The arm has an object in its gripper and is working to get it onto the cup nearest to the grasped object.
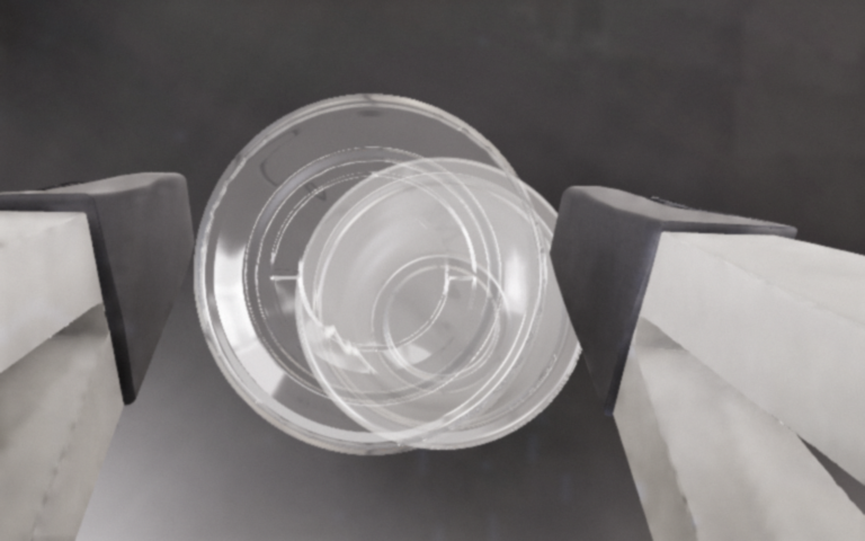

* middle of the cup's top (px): [441, 298]
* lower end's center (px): [373, 274]
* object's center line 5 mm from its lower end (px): [373, 274]
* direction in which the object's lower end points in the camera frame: [-0.08, 0.00, 1.00]
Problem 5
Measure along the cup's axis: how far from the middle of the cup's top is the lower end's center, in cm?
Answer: Unclear from nearly end-on: about 0.1 to 1.4 cm. A side view would help.
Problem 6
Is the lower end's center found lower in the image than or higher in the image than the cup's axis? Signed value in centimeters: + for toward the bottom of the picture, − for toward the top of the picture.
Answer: -0.2
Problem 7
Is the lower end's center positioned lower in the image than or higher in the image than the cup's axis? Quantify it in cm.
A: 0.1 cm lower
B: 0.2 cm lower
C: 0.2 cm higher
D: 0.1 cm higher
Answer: C
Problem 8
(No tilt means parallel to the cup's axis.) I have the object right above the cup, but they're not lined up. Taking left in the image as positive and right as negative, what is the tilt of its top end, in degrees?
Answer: -5°
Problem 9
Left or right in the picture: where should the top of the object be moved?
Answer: Left
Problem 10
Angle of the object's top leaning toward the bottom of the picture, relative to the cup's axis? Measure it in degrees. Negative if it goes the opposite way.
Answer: 9
